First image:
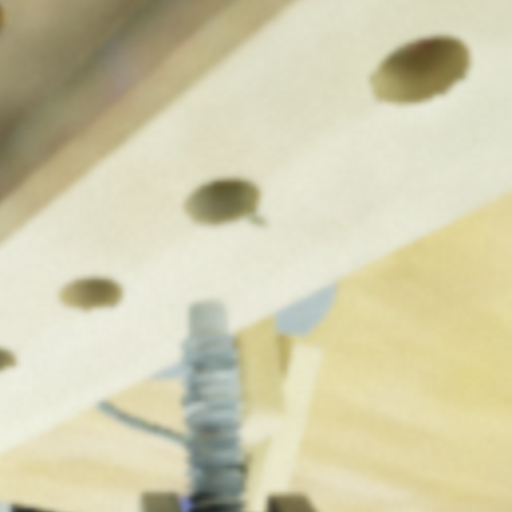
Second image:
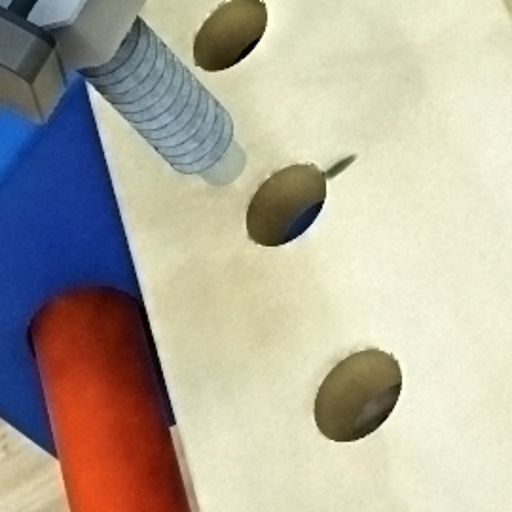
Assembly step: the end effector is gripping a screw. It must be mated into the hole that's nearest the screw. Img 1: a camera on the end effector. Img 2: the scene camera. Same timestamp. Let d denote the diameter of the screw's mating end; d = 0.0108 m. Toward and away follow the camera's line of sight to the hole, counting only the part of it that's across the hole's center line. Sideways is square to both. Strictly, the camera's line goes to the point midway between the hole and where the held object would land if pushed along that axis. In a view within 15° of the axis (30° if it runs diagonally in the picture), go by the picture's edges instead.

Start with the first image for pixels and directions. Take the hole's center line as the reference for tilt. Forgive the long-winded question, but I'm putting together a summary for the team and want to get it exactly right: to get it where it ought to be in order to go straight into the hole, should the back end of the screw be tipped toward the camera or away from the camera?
Toward

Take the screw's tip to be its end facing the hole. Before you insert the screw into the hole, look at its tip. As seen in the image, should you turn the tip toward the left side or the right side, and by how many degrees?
The left side, 3 degrees

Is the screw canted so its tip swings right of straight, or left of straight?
Right

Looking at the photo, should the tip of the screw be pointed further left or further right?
It should be pointed further left.

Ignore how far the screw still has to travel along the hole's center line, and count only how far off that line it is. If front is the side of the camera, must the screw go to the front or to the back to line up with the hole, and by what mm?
To the front, 4 mm.

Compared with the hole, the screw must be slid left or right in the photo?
Right

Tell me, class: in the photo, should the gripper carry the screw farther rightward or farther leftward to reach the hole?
It should carry it farther rightward.
